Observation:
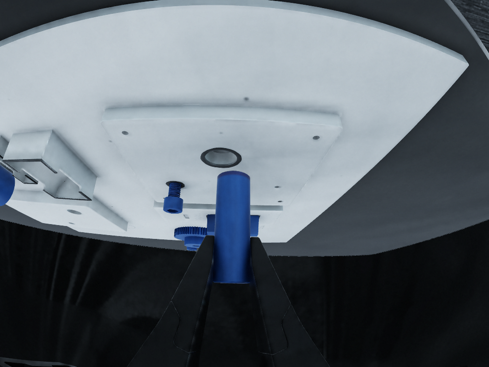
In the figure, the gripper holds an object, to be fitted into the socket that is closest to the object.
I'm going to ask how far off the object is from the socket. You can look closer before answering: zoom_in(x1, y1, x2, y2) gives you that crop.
zoom_in(140, 90, 340, 290)
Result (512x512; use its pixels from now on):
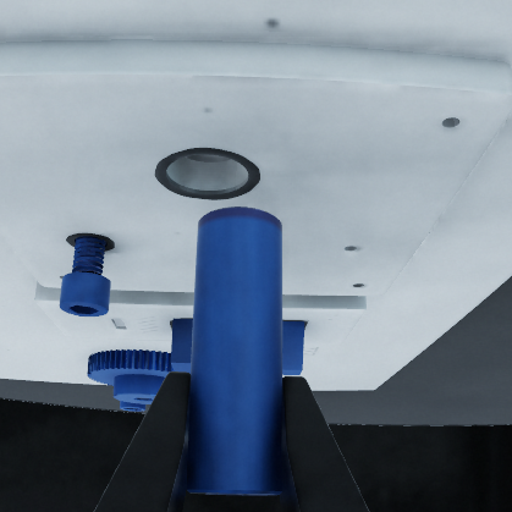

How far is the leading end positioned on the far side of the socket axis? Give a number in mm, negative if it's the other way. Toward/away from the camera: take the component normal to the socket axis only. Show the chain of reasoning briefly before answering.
Leading end at (240, 224), socket at (207, 175)
Gap along the axis ≈ 13.4 mm
Pushed straight in, it lands at (241, 163)
Its miss has a component of 13.8 px to the near side
Scale that way ≈ 2.41 px/mm
Offset = 13.8 / 2.41 = 5.7 mm
Final answer: -5.7

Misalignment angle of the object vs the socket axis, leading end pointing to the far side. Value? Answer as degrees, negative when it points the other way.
0

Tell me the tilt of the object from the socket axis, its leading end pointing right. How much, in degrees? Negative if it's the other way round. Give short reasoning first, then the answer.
Leading end at (240, 224)
50 mm back along its center line: (234, 494)
If it were straight, that would be at (236, 494)
The difference has a component of 1.8 px left
At about 5.93 px/mm, that's 1.8 / 5.93 = 0.3 mm
Its back end leans asin(0.3 / 50) = 0° that way
Final answer: 0

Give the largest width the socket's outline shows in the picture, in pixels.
82 px

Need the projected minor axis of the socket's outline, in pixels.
40 px

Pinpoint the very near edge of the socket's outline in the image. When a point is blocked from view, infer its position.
(207, 154)

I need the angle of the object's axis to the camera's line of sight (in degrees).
65 degrees
